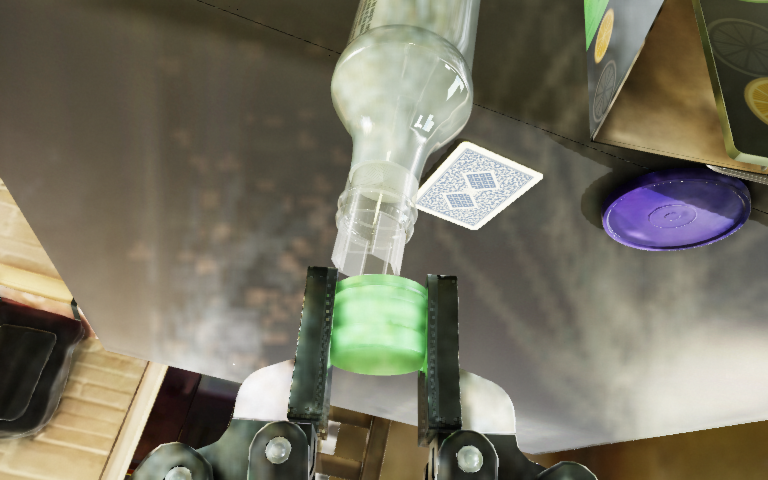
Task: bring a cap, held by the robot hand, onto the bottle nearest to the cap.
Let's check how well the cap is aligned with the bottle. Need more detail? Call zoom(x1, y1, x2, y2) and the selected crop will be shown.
zoom(290, 180, 540, 430)
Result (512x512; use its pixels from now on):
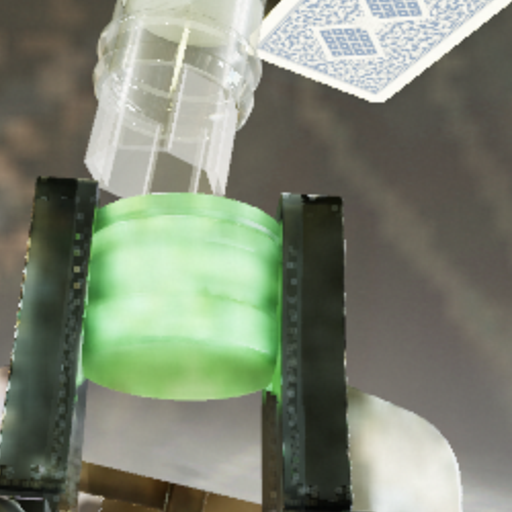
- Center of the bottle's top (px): [154, 178]
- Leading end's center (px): [184, 235]
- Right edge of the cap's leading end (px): [283, 242]
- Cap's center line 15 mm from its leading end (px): [179, 352]
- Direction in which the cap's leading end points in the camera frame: [0.04, -0.87, 0.50]
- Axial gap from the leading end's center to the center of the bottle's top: 13.3 mm
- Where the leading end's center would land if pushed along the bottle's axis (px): [201, 143]
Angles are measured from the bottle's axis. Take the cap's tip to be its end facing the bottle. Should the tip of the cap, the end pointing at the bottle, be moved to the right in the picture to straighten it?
Yes
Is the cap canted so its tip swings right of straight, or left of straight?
Left
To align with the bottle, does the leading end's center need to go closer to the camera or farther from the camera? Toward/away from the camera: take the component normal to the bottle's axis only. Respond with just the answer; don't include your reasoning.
Farther
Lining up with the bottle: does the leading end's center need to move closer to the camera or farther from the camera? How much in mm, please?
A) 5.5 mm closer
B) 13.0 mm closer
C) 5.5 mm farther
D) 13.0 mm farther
D
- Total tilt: 8°
